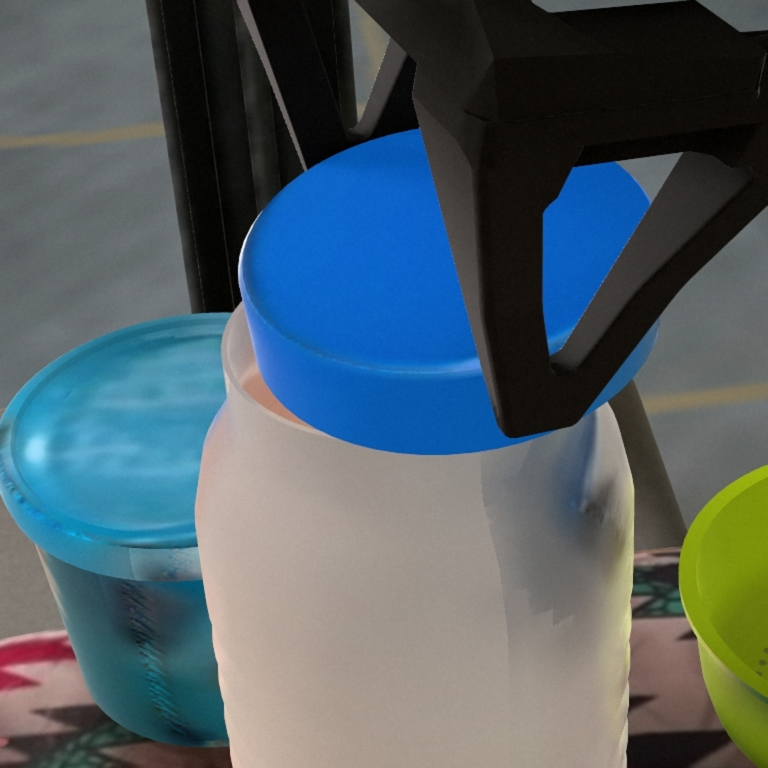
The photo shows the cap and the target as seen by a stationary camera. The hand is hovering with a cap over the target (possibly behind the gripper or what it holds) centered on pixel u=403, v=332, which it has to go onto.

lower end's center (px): (455, 313)
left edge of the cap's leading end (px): (253, 334)
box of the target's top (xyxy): [223, 239, 587, 443]
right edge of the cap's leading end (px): (660, 292)
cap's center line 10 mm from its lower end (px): (450, 272)
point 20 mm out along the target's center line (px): (398, 245)
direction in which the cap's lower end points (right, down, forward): [0.12, 0.75, 0.65]

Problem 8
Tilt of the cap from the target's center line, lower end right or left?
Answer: right

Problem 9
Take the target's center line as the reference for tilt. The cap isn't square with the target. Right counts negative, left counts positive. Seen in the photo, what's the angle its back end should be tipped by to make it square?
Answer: -3.8°

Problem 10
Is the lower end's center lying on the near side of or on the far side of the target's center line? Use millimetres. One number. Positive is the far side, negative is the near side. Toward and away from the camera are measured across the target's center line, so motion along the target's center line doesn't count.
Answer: -7

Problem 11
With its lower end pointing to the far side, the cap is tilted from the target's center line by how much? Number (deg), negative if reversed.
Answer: 5.8

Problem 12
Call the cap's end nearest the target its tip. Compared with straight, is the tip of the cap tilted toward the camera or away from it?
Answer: The tip is tilted 5.8° away from the camera.
